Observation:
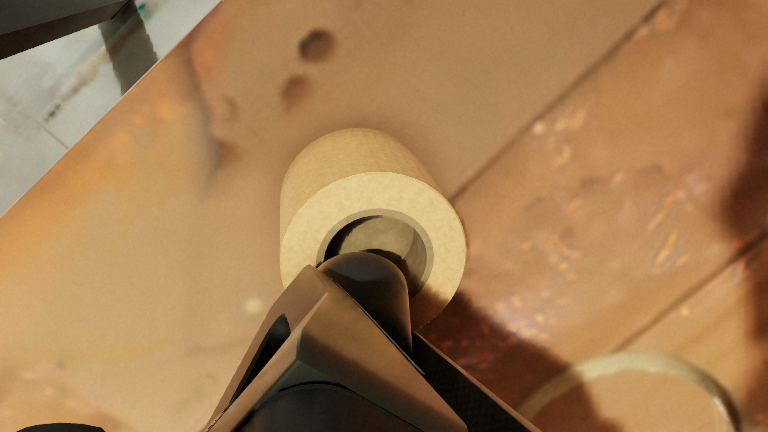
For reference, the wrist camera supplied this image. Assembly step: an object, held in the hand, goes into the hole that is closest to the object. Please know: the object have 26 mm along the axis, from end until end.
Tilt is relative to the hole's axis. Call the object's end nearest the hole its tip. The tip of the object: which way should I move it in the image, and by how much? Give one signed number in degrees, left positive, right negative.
7°
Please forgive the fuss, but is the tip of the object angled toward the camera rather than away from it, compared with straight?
Yes
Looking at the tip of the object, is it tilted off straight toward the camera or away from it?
Toward
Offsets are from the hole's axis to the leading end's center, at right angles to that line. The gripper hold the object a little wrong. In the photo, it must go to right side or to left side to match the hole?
Right side
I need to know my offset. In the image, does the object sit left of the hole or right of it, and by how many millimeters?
Left of it, 5.7 mm
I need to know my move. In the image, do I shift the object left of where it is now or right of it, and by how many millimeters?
Right of it, 5.7 mm
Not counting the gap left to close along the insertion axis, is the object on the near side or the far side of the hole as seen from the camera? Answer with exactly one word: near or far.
far
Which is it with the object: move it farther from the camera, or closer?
Move it closer to the camera, 4.4 mm.
